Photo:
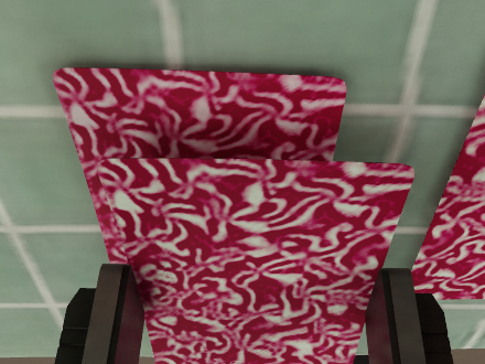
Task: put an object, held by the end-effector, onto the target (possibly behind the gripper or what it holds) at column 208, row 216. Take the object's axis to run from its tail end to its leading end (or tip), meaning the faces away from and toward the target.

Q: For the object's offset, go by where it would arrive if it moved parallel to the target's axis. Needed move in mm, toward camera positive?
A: 1.5 mm

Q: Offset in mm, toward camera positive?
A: -1.5 mm

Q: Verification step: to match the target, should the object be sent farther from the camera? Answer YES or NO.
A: NO

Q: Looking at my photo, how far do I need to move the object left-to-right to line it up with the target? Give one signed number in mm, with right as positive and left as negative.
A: -11.6 mm
